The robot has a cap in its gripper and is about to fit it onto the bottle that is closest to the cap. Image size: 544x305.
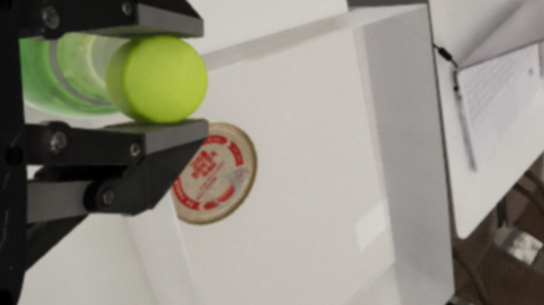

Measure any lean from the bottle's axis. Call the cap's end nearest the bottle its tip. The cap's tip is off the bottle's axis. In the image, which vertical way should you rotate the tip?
Up
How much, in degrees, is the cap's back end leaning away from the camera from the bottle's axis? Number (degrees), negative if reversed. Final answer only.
+1
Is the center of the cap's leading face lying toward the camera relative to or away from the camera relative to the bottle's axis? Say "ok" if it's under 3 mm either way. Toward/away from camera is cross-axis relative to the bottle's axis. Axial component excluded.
ok
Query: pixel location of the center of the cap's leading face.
(151,80)
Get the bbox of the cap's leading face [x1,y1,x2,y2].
[104, 37, 192, 123]
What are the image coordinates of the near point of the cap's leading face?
(104,73)
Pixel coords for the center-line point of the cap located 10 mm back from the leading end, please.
(166,79)
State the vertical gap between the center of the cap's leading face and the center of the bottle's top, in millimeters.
12.7 mm
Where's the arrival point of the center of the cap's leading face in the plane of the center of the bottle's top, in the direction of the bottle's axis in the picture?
(136,77)
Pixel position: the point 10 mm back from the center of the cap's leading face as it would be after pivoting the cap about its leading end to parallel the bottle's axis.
(165,82)
